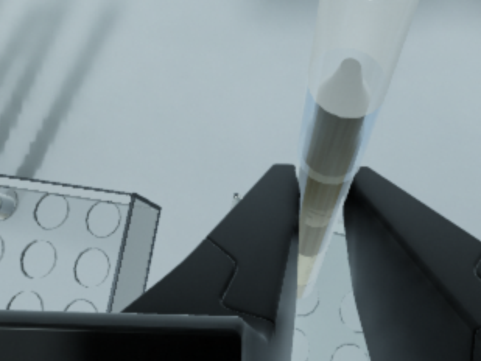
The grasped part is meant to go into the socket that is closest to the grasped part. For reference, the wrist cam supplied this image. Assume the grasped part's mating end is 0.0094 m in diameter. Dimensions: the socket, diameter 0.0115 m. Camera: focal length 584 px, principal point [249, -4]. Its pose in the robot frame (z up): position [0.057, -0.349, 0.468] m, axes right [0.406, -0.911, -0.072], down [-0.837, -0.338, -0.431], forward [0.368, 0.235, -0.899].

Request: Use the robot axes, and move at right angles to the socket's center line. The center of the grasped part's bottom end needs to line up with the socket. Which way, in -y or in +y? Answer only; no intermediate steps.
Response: -y
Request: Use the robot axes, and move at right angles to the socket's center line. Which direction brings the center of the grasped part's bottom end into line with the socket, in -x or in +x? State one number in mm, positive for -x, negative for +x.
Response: 4
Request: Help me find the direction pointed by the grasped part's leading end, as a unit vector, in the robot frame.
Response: [-0.22, -0.03, -0.97]
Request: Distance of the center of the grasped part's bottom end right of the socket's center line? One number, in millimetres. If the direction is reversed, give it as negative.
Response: -1
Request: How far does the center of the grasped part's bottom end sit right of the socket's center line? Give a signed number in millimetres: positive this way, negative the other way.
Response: -1
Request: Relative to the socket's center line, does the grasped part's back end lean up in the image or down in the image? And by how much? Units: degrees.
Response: 12° up
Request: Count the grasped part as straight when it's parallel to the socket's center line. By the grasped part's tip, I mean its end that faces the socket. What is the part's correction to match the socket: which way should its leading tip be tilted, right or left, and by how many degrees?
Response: Right, 4 degrees
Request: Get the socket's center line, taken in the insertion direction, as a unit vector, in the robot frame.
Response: [0.00, 0.00, -1.00]
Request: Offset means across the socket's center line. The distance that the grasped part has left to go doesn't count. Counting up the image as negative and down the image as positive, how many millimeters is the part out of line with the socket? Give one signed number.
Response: -5 mm
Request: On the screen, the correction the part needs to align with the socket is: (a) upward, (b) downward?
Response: (b) downward
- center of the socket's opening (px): [300, 294]
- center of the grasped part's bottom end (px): [297, 279]
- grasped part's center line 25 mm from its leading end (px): [303, 255]
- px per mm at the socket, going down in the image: 3.5
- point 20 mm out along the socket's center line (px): [300, 296]
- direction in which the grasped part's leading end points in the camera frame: [0.01, 0.61, 0.79]
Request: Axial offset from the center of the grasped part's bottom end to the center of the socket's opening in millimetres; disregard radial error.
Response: Hard to tell when looking along the axis: probably 27 to 50 mm. A side view would settle it.
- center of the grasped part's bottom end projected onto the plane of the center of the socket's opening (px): [297, 279]
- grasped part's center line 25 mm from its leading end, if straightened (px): [297, 280]
